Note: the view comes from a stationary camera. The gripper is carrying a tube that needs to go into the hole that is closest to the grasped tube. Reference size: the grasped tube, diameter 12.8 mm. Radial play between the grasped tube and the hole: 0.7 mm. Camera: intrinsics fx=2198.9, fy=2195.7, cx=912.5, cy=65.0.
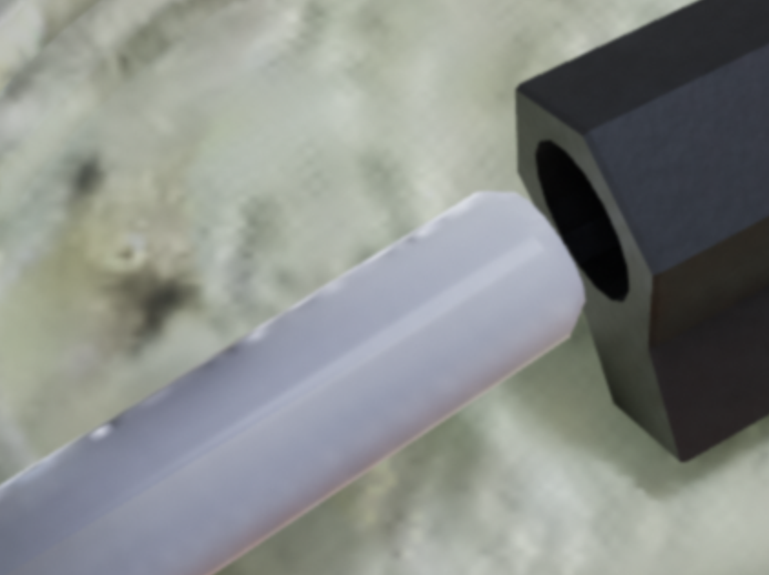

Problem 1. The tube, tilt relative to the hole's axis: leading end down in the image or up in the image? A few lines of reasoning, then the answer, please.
Leading end at (544, 250)
30 mm back along its center line: (190, 477)
If it were straight, that would be at (169, 441)
The difference has a component of 41.3 px down in the image
At about 14.32 px/mm, that's 41.3 / 14.32 = 2.9 mm
Its rear end leans asin(2.9 / 30) = 6° that way, so its leading end points up in the image
Answer: Up
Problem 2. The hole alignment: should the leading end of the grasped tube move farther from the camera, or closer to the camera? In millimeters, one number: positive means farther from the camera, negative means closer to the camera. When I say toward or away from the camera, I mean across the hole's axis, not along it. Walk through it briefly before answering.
Leading end at (544, 250), hole at (581, 221)
Gap along the axis ≈ 5.8 mm
Pushed straight in, it lands at (609, 217)
Its miss has a component of 27.0 px closer to the camera
Scale that way ≈ 3.76 px/mm
Offset = 27.0 / 3.76 = 7.2 mm
Answer: 7.2
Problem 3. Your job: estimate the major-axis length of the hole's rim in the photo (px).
178 px
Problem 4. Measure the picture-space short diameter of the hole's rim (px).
51 px
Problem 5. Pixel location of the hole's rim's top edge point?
(540, 140)
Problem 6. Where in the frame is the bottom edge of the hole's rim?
(622, 302)
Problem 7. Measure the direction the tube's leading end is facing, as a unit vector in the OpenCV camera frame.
[0.75, -0.49, 0.45]
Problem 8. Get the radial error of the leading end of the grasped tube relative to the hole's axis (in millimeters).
7.2 mm
